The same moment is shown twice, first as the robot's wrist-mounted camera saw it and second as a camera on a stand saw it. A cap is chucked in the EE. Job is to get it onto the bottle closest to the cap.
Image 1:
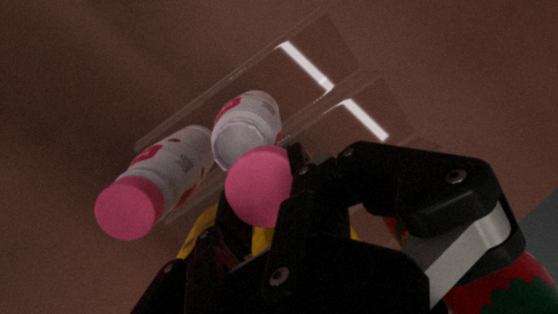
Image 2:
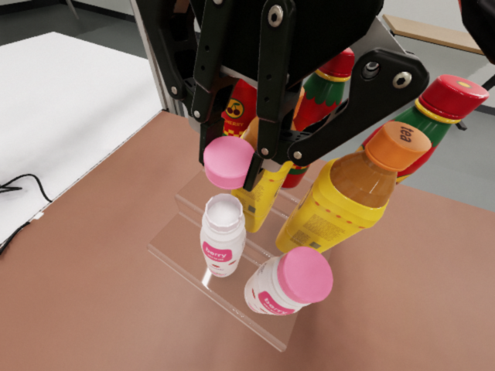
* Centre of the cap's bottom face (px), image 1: [268, 181]
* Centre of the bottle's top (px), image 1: [238, 148]
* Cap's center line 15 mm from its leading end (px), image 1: [264, 188]
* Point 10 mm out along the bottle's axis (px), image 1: [237, 152]
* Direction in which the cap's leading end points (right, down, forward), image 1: [0.10, -0.18, 0.98]
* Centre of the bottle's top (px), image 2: [224, 209]
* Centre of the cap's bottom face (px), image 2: [229, 169]
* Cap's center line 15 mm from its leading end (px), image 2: [230, 158]
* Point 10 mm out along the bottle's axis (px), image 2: [224, 203]
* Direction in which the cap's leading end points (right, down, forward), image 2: [-0.11, 0.47, 0.88]
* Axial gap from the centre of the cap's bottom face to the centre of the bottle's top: 30.6 mm
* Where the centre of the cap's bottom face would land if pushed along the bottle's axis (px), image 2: [228, 189]
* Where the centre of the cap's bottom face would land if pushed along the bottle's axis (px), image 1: [269, 166]

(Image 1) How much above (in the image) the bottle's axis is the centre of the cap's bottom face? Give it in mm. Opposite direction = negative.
-11.1

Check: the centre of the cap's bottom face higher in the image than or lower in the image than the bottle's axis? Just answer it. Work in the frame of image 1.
Lower

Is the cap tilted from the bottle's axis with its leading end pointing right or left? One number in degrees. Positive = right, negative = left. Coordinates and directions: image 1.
6

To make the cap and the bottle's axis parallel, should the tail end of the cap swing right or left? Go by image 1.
Right

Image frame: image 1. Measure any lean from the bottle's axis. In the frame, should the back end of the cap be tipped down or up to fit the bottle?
down

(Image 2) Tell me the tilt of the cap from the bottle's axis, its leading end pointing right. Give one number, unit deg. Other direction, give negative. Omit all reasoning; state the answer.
1
